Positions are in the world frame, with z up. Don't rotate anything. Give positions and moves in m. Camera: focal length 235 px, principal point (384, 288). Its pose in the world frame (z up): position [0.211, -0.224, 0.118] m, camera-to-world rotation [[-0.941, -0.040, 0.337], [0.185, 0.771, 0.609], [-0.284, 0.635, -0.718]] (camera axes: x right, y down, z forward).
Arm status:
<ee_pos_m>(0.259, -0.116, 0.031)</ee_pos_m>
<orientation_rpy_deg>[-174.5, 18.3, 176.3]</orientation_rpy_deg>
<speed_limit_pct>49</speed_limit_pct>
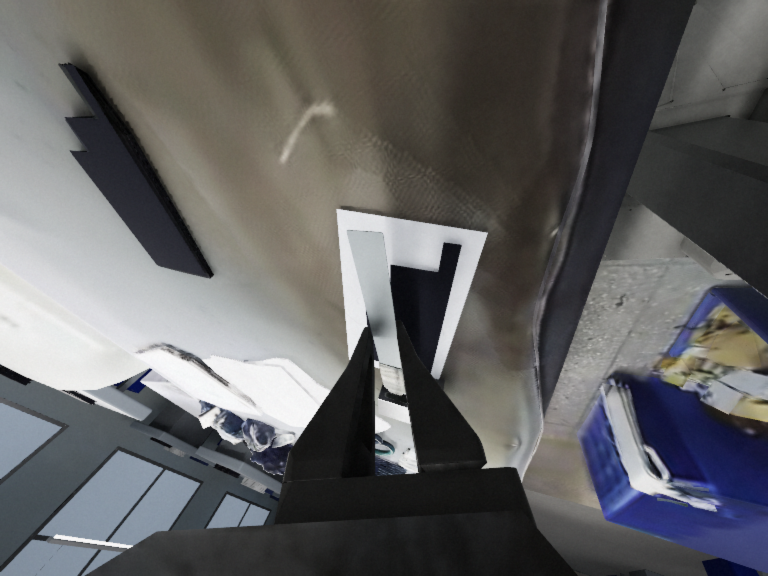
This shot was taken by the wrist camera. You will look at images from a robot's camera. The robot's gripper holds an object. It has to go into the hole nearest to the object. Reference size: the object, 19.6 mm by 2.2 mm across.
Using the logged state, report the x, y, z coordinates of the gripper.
(0.259, -0.116, 0.031)
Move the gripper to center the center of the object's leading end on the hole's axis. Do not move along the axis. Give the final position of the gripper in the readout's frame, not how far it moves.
(0.257, -0.116, 0.031)
